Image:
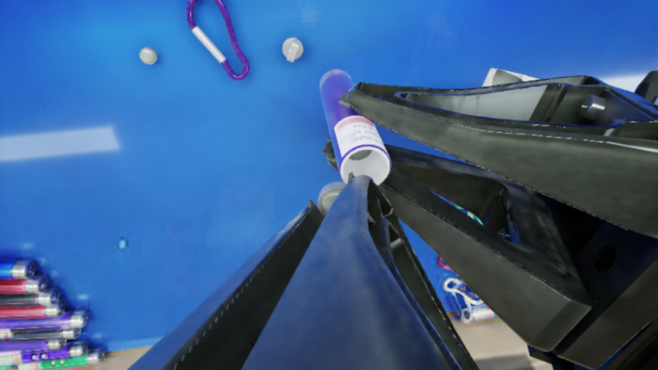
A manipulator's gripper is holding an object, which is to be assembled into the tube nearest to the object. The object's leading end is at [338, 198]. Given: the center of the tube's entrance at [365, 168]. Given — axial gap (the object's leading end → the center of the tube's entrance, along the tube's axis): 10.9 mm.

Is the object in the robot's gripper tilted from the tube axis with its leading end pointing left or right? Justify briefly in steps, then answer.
Leading end at [338, 198]
10 mm back along its center line: [334, 223]
If it were straight, that would be at [345, 227]
The difference has a component of 9.4 px left
At about 5.1 px/mm, that's 9.4 / 5.1 = 1.8 mm
Its tail end leans asin(1.8 / 10) = 10° that way, so its leading end points right
Final answer: Right
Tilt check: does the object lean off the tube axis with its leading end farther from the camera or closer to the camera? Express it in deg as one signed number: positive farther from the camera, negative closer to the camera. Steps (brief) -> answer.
Leading end at [338, 198]
10 mm back along its center line: [334, 223]
If it were straight, that would be at [345, 227]
The difference has a component of 5.9 px closer to the camera
At about 3.99 px/mm, that's 5.9 / 3.99 = 1.5 mm
Its tail end leans asin(1.5 / 10) = 9° that way, so its leading end points farther from the camera
Final answer: 9
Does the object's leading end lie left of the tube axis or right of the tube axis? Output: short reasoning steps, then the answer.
Leading end at [338, 198], tube at [365, 168]
Gap along the axis ≈ 10.9 mm
Pushed straight in, it lands at [333, 173]
Its miss has a component of 31.9 px left
Scale that way ≈ 4.14 px/mm
Offset = 31.9 / 4.14 = 7.7 mm
Final answer: Left
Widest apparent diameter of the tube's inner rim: 45 px
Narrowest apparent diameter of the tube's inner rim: 37 px
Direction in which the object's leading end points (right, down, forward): [0.11, -0.46, 0.88]
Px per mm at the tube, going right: 4.1
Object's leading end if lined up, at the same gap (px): [374, 193]
